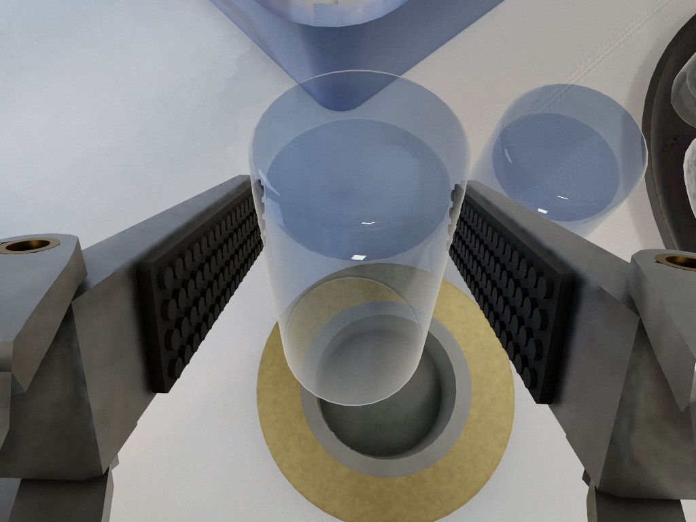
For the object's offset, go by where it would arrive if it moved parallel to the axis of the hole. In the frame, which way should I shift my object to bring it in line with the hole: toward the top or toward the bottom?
bottom

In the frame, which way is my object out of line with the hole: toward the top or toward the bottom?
top

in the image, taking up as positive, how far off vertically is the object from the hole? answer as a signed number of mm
+20 mm

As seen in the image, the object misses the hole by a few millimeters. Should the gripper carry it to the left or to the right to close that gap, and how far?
To the right, 15 mm

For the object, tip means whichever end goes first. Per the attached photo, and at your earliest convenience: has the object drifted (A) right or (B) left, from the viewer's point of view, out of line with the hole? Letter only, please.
B

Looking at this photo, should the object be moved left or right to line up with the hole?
It should be moved right.

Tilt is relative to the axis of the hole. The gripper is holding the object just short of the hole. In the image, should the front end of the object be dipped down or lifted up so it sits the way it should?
up
